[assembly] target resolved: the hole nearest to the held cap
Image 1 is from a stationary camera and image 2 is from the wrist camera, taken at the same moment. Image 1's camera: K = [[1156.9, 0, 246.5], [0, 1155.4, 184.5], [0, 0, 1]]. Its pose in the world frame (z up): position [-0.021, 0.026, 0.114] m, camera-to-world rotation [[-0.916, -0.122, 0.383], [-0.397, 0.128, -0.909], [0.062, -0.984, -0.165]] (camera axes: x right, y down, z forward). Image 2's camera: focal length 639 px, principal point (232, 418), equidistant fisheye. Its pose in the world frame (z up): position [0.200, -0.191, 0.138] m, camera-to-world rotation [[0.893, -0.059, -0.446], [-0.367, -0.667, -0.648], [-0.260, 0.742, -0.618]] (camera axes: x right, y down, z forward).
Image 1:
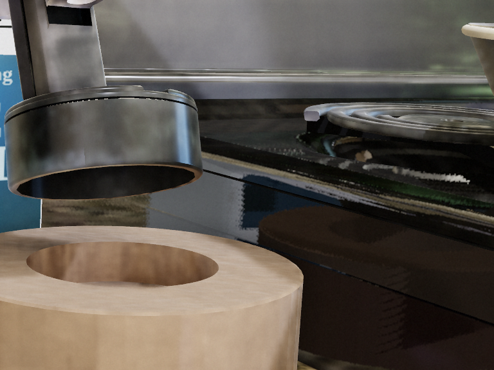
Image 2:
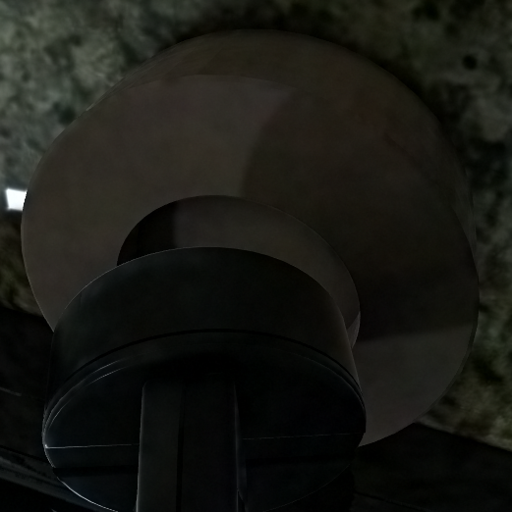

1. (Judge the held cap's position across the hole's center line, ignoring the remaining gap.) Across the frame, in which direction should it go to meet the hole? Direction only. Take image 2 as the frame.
right
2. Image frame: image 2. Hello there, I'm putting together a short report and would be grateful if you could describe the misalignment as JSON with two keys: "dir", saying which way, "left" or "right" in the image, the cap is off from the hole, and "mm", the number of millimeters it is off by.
{"dir": "left", "mm": 2}
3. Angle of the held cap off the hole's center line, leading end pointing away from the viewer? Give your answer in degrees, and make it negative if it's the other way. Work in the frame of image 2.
-0.2
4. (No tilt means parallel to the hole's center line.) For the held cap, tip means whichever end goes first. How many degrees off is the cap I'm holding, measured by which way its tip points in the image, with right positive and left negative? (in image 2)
-21.1°
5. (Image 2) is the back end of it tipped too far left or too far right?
right
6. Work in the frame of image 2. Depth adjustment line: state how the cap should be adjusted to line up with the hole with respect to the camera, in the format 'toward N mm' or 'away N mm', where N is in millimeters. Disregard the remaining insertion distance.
away 7 mm
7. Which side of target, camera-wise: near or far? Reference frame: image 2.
Near.
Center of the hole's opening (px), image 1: (123, 262)
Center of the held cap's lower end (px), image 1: (106, 183)
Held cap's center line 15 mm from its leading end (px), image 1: (102, 132)
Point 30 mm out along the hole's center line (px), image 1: (128, 161)
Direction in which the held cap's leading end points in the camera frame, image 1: [0.10, 0.98, -0.16]
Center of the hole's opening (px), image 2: (233, 306)
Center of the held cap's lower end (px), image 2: (199, 355)
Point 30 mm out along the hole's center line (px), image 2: (192, 404)
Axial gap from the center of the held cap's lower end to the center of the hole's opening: 24 mm
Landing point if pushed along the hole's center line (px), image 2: (233, 279)
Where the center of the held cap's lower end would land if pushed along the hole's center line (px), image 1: (103, 265)
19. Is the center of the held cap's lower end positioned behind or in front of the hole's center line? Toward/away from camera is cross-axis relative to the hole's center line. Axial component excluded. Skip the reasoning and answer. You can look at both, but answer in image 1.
In front
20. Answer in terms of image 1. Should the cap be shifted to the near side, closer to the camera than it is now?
No
